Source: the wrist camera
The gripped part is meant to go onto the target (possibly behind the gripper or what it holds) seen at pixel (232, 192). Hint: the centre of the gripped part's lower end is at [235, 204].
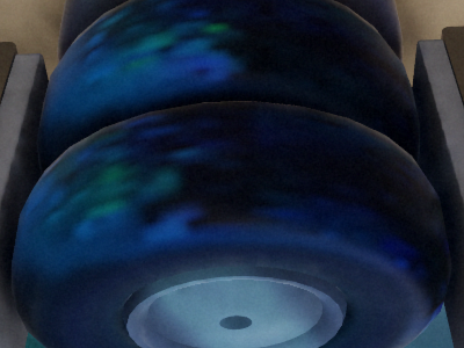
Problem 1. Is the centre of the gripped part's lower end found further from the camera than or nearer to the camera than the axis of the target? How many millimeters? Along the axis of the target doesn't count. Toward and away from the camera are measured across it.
1.5 mm nearer

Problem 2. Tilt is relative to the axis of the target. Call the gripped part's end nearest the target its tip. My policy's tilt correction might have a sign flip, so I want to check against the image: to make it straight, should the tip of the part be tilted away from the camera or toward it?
The tip should be tilted away from the camera.

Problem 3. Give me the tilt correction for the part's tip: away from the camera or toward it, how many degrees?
Away from the camera, 4°

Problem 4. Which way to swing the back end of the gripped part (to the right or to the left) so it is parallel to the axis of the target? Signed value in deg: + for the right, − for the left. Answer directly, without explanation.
0

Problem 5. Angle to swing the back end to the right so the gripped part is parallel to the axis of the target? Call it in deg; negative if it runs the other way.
0
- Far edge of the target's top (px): [234, 283]
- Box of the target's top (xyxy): [52, 73, 406, 282]
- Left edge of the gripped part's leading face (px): [44, 209]
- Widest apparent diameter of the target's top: 353 px
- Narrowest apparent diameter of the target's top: 209 px
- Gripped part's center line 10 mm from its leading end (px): [235, 290]
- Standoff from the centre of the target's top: 2.6 mm
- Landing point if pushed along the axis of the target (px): [234, 184]
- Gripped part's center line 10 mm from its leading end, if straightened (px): [236, 287]
